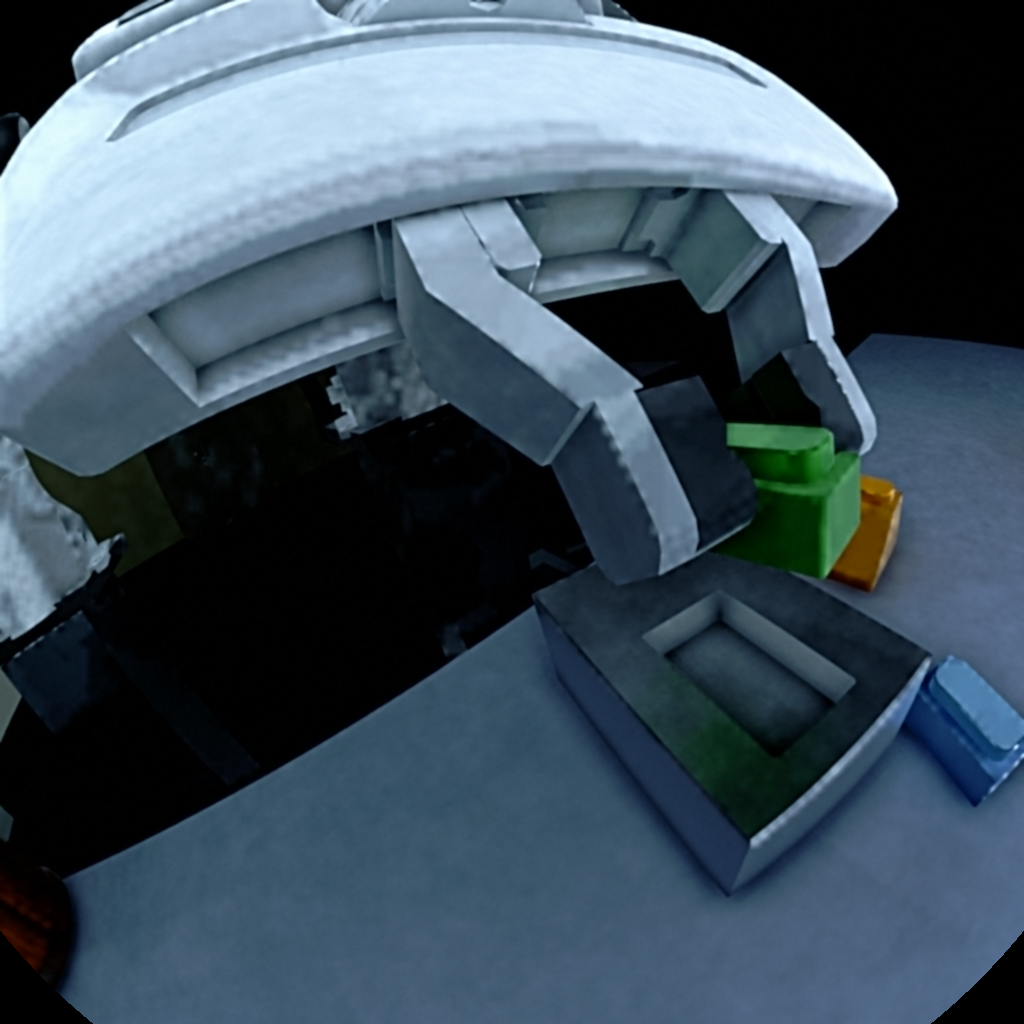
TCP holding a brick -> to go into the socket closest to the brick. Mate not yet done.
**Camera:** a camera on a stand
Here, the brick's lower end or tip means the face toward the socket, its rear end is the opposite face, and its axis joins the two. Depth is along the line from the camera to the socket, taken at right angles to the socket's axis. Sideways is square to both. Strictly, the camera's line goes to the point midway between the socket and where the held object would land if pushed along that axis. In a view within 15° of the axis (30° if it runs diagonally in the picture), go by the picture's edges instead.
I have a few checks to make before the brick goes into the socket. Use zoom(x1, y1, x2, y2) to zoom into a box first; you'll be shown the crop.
zoom(460, 370, 940, 850)
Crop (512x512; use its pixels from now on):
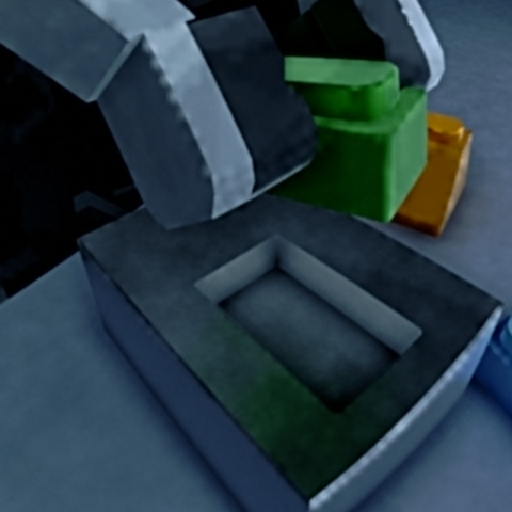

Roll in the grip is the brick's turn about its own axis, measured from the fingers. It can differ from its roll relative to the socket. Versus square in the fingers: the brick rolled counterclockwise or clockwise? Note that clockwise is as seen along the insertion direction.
Counterclockwise

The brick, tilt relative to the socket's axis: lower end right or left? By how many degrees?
2° right

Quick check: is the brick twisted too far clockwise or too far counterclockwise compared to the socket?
counterclockwise

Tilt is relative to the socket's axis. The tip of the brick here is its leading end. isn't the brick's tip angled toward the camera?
yes

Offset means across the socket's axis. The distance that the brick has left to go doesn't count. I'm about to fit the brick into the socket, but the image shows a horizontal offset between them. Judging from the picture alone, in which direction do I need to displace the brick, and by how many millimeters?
Right, 0.7 mm.

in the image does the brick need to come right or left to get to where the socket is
right

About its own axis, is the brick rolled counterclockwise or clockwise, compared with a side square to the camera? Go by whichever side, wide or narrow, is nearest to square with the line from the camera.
Clockwise

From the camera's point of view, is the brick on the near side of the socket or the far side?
The far side.
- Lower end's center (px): [303, 168]
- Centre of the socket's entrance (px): [303, 308]
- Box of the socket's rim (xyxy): [192, 233, 424, 414]
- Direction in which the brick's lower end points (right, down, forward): [0.26, 0.91, 0.33]
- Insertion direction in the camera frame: [0.27, 0.87, 0.42]
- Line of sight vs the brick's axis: 63°
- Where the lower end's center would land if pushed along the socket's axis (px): [300, 301]
